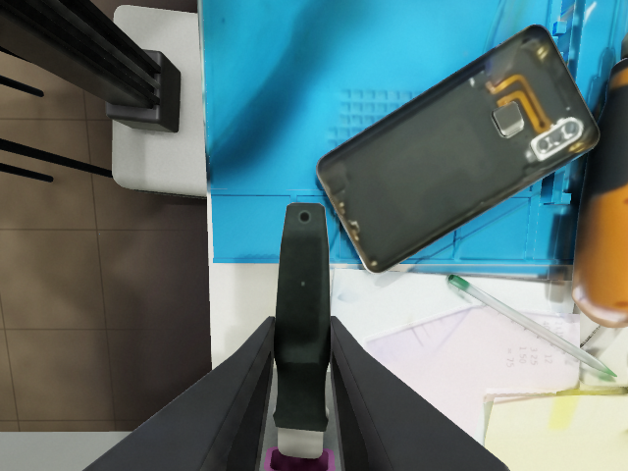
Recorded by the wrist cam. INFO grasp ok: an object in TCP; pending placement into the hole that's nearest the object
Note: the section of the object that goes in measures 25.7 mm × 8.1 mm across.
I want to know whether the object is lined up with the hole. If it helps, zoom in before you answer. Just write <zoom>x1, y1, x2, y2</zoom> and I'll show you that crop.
<zoom>150, 231, 390, 471</zoom>
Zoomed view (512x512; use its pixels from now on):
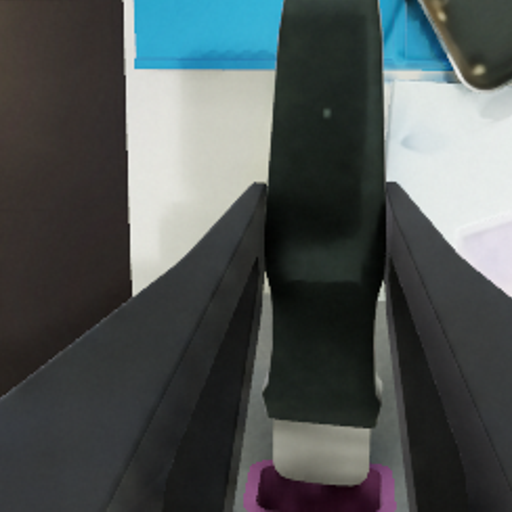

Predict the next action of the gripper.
Turn the object 5 deg counterclockwise, as seen from its back end. Then guide it straight in.

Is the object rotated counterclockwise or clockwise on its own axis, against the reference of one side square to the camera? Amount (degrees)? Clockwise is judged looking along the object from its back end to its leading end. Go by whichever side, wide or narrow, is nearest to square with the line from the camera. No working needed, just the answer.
Clockwise, 6 deg

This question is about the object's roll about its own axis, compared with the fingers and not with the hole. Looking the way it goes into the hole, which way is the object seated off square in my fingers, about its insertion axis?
Clockwise

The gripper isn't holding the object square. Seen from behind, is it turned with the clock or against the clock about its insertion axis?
It's turned with the clock.
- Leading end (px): [320, 482]
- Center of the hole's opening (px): [320, 487]
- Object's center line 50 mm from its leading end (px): [326, 272]
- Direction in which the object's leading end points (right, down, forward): [-0.03, 0.99, 0.10]
